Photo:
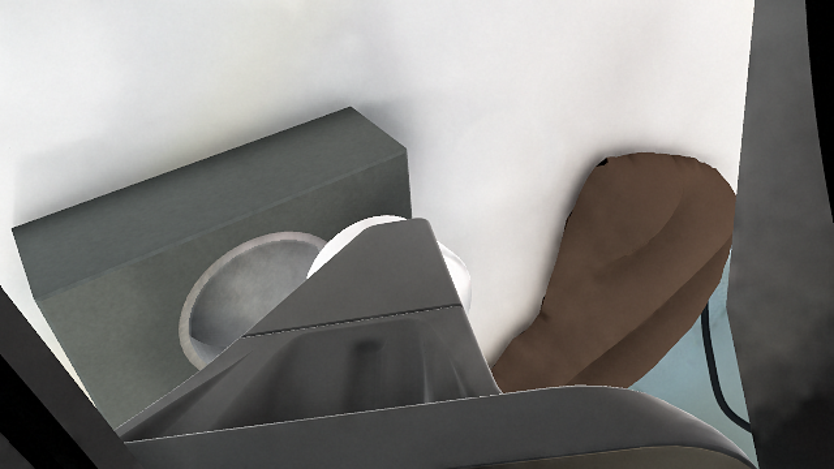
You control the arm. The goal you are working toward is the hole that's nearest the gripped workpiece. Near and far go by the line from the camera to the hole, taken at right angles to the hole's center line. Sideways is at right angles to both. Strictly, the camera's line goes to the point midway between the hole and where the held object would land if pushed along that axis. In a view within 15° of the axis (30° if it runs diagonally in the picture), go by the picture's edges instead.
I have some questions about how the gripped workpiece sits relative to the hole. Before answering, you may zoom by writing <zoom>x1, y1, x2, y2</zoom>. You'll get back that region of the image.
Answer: <zoom>160, 39, 590, 469</zoom>
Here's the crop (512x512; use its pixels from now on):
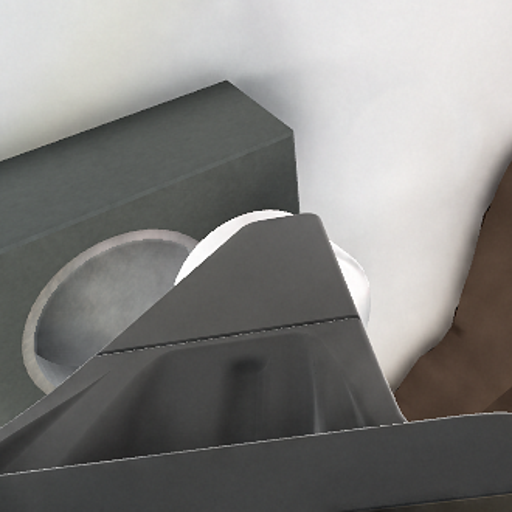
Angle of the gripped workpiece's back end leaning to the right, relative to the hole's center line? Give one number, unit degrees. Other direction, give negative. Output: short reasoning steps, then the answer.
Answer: Leading end at (248, 283)
10 mm back along its center line: (278, 316)
If it were straight, that would be at (281, 319)
The difference has a component of 1.4 px to the left
At about 6.58 px/mm, that's 1.4 / 6.58 = 0.2 mm
Its back end leans asin(0.2 / 10) = 1° that way, so its leading end points to the right
=> -1
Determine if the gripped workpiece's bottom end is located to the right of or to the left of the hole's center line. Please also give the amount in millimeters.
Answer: Right, 19.0 mm
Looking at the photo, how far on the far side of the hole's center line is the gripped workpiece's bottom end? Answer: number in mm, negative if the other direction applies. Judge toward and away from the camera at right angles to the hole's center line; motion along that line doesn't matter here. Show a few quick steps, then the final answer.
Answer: Leading end at (248, 283), hole at (128, 321)
Gap along the axis ≈ 15.0 mm
Pushed straight in, it lands at (203, 236)
Its miss has a component of 18.6 px nearer to the camera
Scale that way ≈ 4.17 px/mm
Offset = 18.6 / 4.17 = 4.5 mm
=> -4.5
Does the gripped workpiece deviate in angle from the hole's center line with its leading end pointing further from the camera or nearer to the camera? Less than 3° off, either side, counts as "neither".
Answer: Further
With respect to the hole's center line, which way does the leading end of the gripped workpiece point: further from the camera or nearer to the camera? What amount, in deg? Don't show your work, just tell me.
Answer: Further, 5°
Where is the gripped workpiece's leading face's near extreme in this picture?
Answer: (208, 228)
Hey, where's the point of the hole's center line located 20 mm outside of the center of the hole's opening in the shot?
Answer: (181, 394)
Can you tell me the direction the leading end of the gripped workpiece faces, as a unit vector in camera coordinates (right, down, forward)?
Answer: [-0.51, -0.45, 0.73]
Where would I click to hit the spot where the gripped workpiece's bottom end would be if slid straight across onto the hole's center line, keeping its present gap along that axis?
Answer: (167, 374)
